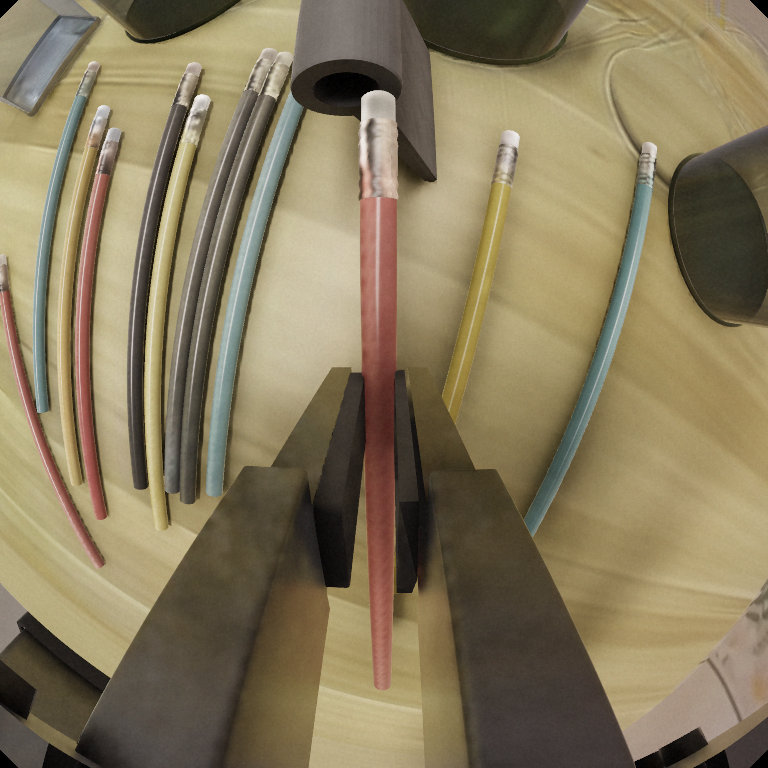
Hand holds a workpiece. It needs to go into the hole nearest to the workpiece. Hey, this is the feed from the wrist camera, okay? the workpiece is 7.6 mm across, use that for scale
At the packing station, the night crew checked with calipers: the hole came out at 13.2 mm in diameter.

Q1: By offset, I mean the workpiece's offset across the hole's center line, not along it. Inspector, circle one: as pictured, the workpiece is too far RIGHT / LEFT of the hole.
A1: Right
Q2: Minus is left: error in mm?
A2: 6.3 mm
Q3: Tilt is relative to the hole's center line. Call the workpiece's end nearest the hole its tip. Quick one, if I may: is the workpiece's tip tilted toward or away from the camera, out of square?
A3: Toward
